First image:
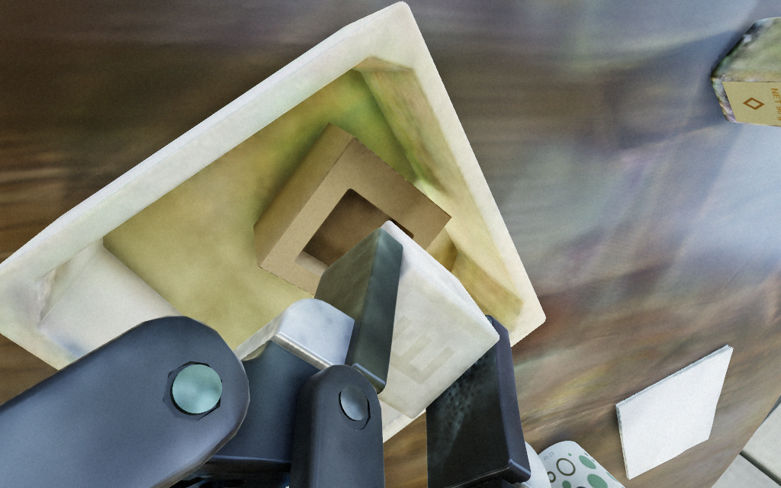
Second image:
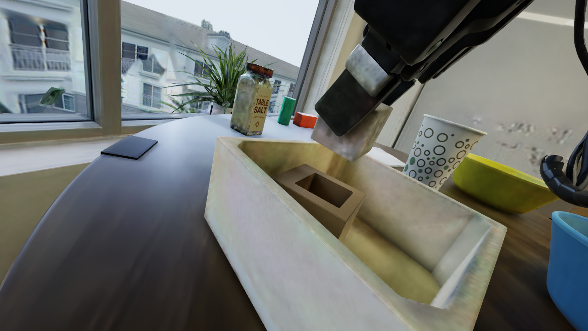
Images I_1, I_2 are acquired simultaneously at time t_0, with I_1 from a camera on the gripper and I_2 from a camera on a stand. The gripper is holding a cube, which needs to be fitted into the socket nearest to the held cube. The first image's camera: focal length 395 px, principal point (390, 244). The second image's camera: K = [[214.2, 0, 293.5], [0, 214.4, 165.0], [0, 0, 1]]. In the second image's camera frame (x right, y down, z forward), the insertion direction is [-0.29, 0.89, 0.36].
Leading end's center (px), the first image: (389, 286)
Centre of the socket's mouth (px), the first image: (357, 247)
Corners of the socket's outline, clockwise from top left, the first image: (349, 187), (415, 235), (363, 301), (293, 261)
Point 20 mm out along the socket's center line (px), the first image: (373, 272)
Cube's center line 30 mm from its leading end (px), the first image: (413, 351)
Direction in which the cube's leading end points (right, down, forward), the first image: [-0.18, -0.37, 0.91]
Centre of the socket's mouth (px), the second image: (325, 188)
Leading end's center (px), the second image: (340, 145)
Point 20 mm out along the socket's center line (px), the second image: (336, 161)
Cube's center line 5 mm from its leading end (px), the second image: (344, 138)
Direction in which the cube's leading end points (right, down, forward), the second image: [-0.28, 0.81, 0.51]
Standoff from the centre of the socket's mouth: 30.5 mm
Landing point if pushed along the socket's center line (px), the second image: (324, 186)
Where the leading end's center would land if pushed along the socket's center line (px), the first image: (361, 246)
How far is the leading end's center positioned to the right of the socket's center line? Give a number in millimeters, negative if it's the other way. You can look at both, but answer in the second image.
-1.0
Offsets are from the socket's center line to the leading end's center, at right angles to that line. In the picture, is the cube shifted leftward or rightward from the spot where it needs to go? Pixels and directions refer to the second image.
It's shifted leftward.
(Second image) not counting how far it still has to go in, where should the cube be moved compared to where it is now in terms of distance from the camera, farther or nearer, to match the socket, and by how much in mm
nearer, 1.2 mm
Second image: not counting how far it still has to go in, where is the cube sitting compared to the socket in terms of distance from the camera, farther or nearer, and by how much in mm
farther, 1.2 mm
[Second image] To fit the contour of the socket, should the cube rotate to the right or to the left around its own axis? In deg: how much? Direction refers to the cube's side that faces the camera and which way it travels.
Right, 4 deg
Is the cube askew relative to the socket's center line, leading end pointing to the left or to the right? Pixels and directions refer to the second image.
Left
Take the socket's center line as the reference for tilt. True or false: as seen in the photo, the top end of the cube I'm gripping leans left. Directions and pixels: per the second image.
False
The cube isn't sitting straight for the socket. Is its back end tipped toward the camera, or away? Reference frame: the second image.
Toward
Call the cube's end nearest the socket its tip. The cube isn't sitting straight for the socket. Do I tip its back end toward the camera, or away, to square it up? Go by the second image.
Away
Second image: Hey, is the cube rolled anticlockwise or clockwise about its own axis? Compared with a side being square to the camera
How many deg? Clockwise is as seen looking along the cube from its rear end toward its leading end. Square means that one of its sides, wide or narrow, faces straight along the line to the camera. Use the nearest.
Clockwise, 17 deg
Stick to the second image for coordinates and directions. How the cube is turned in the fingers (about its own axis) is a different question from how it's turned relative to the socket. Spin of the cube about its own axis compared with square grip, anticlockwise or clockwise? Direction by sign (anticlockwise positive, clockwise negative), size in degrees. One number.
0
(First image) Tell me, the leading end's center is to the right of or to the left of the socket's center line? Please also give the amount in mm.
Right, 1.5 mm
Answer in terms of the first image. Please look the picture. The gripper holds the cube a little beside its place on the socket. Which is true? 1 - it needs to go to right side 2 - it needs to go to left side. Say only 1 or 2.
2
